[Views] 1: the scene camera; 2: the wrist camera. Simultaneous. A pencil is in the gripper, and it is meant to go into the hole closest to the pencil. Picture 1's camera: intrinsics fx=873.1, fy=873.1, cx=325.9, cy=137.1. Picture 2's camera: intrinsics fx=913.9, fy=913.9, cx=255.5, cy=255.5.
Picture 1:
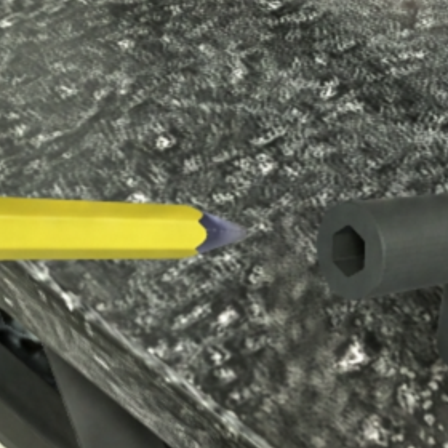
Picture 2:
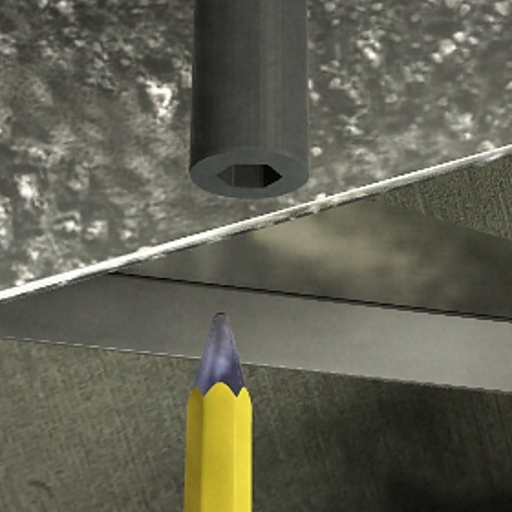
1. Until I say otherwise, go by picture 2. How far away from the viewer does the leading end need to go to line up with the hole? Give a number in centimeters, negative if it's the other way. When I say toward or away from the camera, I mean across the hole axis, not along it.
0.34

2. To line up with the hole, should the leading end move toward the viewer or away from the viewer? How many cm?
0.34 cm away

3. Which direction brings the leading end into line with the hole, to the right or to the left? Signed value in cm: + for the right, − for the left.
0.35

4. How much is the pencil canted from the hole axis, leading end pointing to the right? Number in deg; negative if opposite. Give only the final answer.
0

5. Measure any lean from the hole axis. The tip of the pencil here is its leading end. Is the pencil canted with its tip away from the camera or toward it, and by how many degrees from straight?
Tip away from the camera, 7°

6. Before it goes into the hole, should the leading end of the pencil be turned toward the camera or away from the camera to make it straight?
toward

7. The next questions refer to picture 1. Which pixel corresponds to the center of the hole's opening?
(348, 251)

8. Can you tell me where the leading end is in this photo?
(245, 232)

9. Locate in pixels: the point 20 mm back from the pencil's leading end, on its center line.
(133, 230)

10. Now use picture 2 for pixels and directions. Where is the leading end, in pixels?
(221, 314)

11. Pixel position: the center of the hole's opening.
(249, 176)

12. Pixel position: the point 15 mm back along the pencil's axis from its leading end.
(218, 432)

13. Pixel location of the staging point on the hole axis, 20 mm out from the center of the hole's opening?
(248, 318)

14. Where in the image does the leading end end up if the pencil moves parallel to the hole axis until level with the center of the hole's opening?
(223, 165)

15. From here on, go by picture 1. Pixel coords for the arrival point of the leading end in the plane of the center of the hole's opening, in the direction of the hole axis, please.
(342, 222)
